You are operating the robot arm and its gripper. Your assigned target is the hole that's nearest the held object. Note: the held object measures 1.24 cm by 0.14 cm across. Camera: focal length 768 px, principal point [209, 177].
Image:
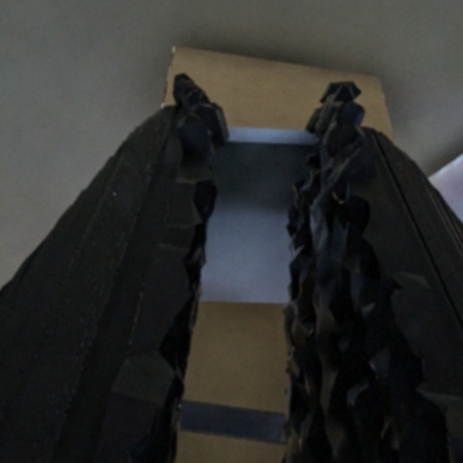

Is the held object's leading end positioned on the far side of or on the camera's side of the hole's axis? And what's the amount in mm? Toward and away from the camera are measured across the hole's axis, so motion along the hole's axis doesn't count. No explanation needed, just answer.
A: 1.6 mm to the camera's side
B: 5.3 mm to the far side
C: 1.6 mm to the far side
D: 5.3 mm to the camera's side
B
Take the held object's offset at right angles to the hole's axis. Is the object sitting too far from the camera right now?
Yes
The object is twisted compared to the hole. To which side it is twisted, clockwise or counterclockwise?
Counterclockwise
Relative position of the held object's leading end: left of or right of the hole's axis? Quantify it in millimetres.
left, 2.7 mm
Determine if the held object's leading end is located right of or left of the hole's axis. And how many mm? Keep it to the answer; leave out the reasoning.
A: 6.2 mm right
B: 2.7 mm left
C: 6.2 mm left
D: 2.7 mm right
B
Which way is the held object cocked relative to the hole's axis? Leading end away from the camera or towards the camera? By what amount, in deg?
away, 20 deg
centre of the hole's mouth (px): [226, 421]
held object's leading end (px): [232, 296]
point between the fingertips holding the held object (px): [260, 159]
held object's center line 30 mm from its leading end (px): [266, 143]
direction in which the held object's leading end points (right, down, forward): [-0.06, 0.53, 0.85]
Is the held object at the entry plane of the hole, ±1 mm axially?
no
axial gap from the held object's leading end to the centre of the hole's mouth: 15.0 mm
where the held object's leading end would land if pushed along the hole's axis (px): [213, 379]
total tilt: 20 deg
